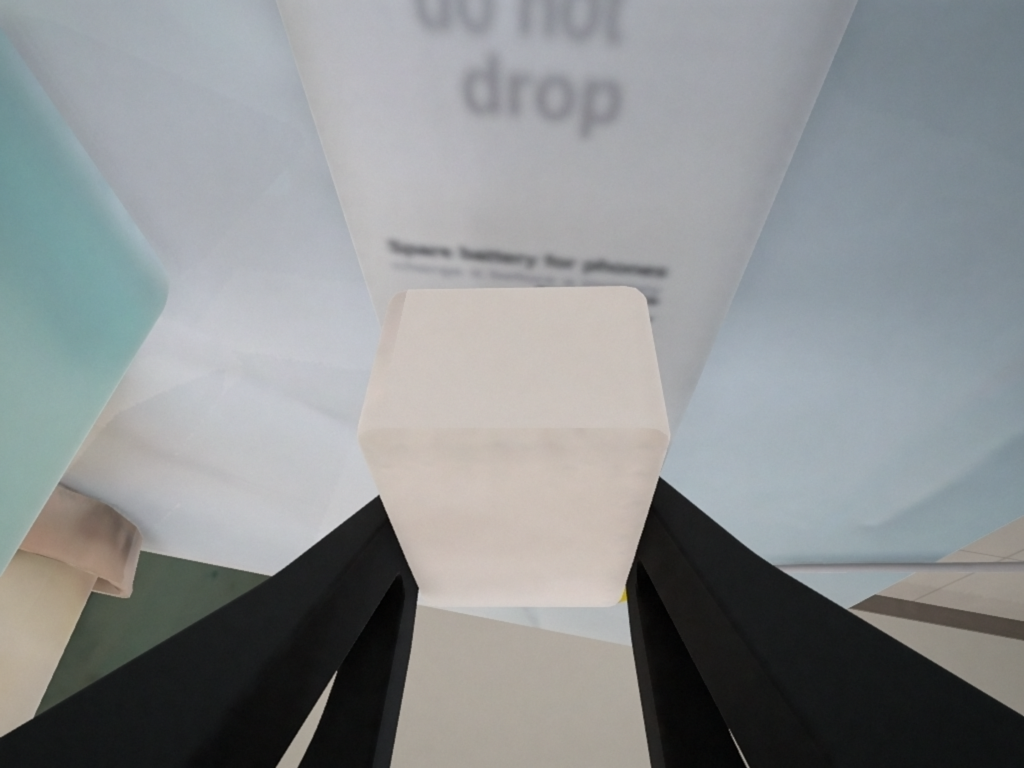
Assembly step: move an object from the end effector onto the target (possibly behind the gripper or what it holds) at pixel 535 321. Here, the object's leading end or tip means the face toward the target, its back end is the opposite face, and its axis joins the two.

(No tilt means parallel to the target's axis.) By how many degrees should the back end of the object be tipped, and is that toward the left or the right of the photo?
8°, toward the left.
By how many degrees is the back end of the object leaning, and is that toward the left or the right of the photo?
8°, toward the right.
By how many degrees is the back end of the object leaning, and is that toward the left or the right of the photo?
8°, toward the right.
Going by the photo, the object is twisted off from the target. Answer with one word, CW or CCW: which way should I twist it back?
CW
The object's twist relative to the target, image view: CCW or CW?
CCW
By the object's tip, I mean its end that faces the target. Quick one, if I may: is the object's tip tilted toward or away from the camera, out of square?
Away
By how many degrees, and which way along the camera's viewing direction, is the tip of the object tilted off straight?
4° away from the camera
